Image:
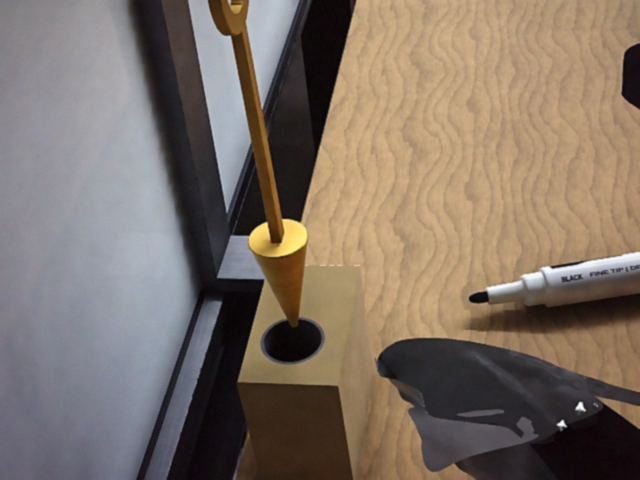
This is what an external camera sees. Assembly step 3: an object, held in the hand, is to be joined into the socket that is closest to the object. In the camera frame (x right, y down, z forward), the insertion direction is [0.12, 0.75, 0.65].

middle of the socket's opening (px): (292, 340)
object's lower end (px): (294, 325)
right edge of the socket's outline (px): (321, 334)
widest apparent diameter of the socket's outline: 59 px
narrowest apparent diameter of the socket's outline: 42 px
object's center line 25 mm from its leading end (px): (282, 262)
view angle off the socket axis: 44°
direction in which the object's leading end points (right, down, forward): [0.12, 0.77, 0.63]

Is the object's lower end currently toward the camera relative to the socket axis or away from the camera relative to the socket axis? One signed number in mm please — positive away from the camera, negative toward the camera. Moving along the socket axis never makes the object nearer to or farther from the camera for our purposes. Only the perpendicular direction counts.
-2

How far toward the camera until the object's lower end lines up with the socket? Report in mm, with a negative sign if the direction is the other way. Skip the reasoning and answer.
-2

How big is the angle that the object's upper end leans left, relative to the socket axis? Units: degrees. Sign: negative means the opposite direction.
0

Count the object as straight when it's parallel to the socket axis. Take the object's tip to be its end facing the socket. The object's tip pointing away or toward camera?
toward

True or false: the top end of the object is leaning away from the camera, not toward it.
True

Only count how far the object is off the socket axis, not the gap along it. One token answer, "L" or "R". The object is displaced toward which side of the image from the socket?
R

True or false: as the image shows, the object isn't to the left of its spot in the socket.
True
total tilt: 2°
